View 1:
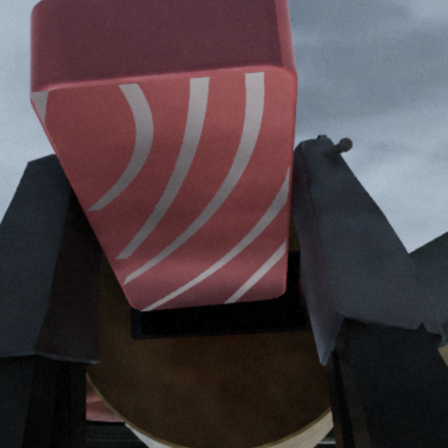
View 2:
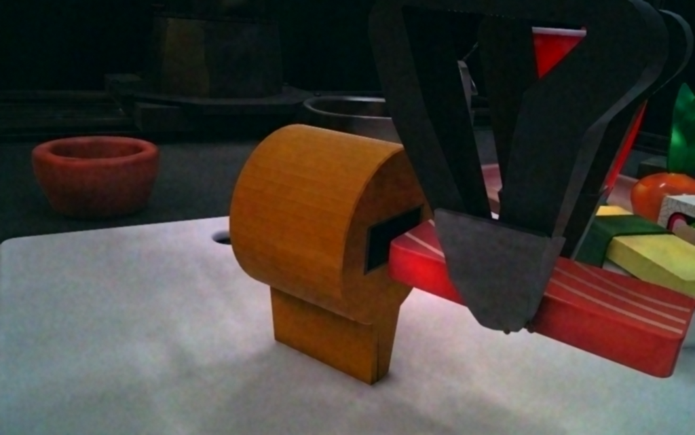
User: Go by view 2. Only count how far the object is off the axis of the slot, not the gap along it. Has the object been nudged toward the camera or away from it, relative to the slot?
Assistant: Away from it
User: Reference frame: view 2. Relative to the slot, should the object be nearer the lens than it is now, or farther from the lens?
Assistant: Nearer
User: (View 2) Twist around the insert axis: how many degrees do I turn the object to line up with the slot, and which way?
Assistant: 2.6°, clockwise
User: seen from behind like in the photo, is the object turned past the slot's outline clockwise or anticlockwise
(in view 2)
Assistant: anticlockwise
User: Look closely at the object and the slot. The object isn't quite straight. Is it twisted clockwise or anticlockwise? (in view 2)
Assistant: anticlockwise
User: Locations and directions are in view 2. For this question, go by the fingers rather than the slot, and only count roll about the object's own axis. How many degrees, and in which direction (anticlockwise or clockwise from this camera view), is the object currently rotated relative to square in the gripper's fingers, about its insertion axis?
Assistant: 1.9°, anticlockwise
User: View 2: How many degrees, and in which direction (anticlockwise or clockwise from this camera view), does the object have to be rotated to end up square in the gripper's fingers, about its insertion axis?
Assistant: 1.9°, clockwise
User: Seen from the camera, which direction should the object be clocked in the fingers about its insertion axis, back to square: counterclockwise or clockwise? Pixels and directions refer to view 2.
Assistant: clockwise
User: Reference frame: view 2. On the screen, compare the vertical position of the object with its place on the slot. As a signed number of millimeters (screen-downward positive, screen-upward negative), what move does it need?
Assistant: -1.3 mm
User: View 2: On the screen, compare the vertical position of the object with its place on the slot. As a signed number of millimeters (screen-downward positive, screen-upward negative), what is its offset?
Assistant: +1.3 mm
